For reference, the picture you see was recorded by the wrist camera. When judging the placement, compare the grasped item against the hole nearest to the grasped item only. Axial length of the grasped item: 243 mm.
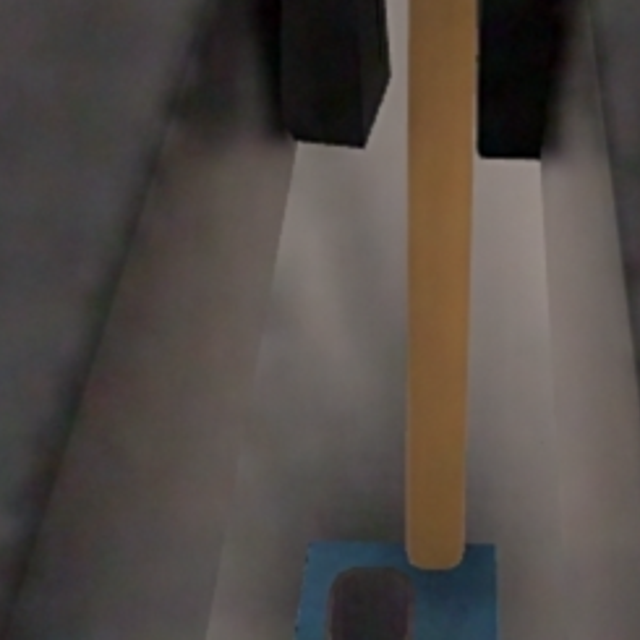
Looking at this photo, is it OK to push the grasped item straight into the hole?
No. Swing the grasped item's rear end 9° away from the camera, pivoting on its leading end. Shift the grasped item 7.8 mm left and 4.9 mm toward the camera. Then slide it straight in.
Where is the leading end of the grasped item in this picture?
(435, 541)
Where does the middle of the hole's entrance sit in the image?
(370, 612)
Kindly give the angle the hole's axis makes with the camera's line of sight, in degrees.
38
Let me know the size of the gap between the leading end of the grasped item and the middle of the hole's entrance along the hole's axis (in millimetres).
3.5
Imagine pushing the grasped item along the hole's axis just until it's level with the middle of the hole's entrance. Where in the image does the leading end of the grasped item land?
(435, 566)
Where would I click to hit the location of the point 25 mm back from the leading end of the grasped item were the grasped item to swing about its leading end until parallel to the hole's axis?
(436, 358)
